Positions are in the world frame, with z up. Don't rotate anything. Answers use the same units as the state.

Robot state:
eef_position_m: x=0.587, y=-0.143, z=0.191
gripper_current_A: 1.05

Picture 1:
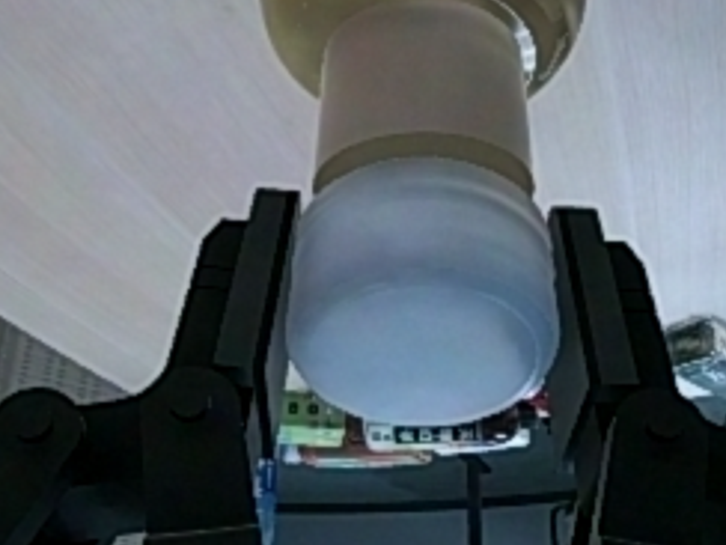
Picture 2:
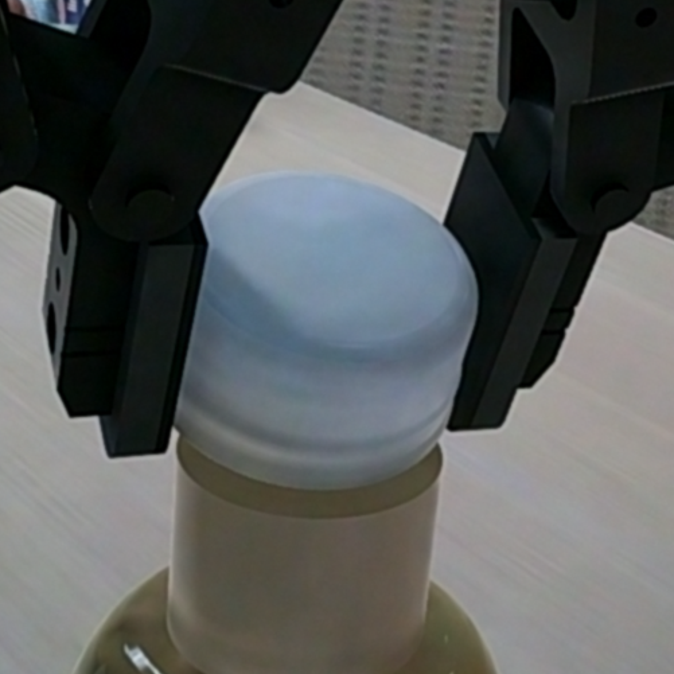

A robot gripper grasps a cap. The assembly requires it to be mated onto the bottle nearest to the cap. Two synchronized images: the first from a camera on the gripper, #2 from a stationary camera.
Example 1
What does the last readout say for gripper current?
1.05 A
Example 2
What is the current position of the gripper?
x=0.587, y=-0.143, z=0.191
